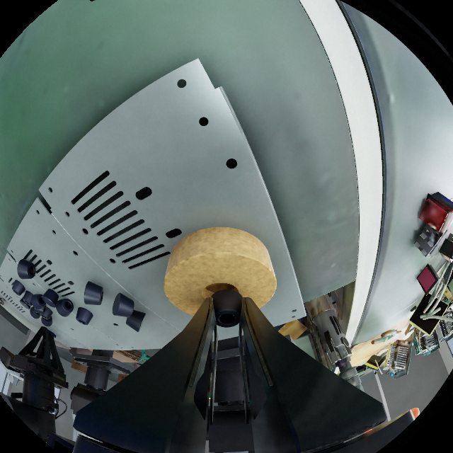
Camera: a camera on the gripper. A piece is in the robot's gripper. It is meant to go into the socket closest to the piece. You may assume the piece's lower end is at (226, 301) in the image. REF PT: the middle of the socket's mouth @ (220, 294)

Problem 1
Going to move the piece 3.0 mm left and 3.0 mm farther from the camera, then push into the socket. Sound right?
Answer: No. That move goes the wrong way. Tilt the piece's tail end 12.8° farther from the camera, pivoting on its leading end. Shift the piece 3.0 mm left and 3.0 mm closer to the camera. Then push it straight in.
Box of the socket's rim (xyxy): [201, 282, 238, 303]
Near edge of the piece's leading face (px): (226, 288)
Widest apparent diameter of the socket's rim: 37 px
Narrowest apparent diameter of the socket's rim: 21 px
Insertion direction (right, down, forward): [-0.05, -0.58, 0.82]
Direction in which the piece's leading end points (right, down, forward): [-0.03, -0.38, 0.92]
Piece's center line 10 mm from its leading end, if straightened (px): (227, 317)
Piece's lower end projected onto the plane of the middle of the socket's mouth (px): (226, 296)
